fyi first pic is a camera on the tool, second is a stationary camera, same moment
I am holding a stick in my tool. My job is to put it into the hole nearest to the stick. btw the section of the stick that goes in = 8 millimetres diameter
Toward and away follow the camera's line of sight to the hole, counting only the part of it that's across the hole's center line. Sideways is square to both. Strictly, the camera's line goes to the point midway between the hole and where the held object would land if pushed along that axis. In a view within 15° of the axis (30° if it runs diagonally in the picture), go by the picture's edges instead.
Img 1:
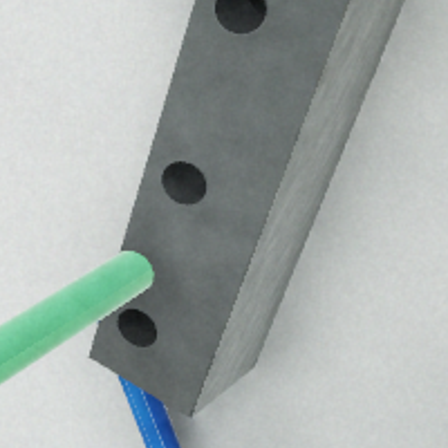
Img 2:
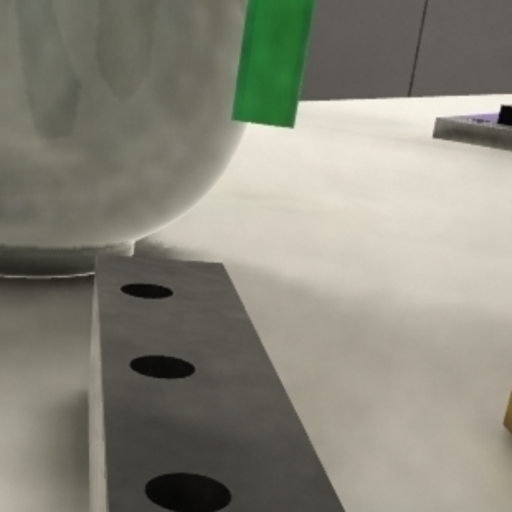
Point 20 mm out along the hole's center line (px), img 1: (129, 215)
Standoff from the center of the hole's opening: 34 mm
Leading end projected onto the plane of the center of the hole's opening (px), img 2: (231, 374)
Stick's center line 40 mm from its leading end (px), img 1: (9, 348)
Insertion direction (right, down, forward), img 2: [-0.09, 0.89, 0.45]
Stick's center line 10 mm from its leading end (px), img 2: (275, 38)
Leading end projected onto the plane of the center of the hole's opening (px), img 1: (226, 211)
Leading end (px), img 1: (131, 271)

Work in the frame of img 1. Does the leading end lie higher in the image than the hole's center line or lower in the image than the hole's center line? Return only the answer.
Lower

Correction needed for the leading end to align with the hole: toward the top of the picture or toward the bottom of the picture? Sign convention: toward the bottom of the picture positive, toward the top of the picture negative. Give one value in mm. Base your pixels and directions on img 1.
-9
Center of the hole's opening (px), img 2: (162, 366)
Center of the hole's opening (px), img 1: (183, 183)
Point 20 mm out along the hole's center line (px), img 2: (175, 225)

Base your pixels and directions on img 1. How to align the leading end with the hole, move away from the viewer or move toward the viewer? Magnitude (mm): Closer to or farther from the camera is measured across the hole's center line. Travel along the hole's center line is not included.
Away, 4 mm

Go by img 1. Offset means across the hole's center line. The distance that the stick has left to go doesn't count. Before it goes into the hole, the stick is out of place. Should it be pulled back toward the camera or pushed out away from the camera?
Pushed out

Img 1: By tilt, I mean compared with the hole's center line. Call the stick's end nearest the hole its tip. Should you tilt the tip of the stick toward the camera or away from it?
toward

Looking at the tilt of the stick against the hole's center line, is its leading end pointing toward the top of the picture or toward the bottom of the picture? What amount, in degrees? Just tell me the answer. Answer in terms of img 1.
0°
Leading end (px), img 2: (262, 124)

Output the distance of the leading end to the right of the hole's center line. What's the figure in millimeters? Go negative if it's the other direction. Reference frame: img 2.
10

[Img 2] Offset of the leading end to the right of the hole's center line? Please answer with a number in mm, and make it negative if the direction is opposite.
10

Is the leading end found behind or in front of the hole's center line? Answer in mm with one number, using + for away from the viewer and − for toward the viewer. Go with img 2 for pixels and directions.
0
